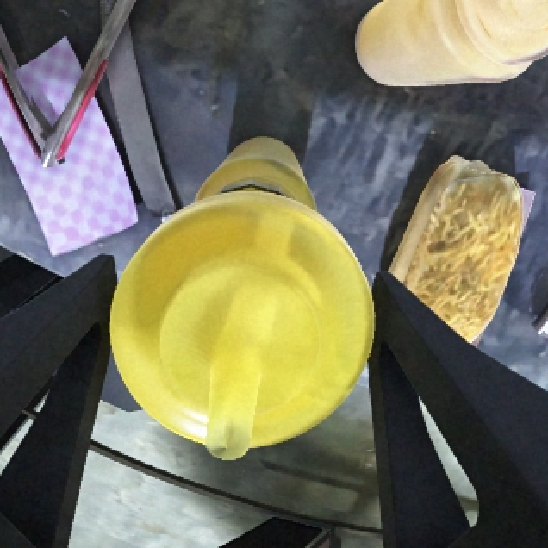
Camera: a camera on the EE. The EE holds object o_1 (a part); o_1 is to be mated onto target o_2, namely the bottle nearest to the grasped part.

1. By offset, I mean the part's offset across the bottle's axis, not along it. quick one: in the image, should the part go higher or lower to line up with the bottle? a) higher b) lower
b
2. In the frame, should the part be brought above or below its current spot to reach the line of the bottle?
Below
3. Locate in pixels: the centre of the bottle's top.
[250, 239]
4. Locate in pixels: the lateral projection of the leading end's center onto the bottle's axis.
[228, 365]
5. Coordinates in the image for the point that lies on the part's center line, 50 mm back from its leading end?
[230, 431]
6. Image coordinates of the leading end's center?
[243, 312]
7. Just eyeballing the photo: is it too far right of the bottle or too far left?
It's too far right.
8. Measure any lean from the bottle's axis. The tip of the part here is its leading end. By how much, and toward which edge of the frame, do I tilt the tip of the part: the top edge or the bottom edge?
4° toward the top edge
